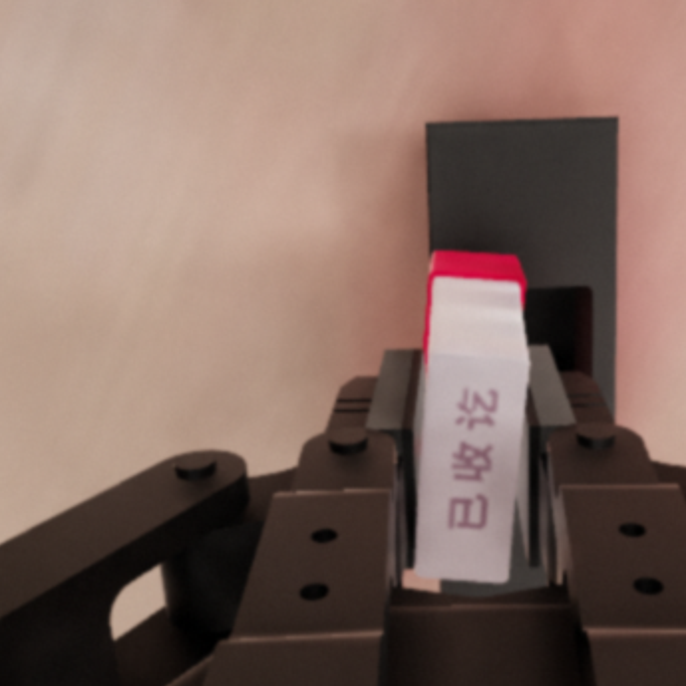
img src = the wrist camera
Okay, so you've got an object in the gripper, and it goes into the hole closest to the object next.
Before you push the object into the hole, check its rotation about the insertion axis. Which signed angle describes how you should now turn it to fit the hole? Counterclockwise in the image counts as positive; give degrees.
+6°
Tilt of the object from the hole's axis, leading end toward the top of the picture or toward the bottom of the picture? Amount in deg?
Up, 5 degrees
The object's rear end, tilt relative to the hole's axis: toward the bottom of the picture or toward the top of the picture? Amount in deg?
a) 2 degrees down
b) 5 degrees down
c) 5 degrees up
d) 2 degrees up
b
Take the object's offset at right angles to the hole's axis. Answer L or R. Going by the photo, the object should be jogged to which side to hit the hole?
R
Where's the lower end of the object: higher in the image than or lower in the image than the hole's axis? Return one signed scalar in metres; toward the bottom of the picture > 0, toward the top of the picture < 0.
-0.0090
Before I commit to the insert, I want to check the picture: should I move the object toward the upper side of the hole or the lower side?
Move it toward the lower side in the picture.
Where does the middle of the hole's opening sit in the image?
[546, 381]
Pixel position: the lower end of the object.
[467, 342]
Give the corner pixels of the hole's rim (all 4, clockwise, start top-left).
[497, 288], [593, 286], [592, 471], [501, 473]
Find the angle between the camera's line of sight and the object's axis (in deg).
16 degrees
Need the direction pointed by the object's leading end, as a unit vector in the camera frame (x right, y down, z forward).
[0.03, -0.27, 0.96]
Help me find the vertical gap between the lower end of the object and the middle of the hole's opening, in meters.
0.0034 m
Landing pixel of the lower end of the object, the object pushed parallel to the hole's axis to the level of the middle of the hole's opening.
[466, 339]
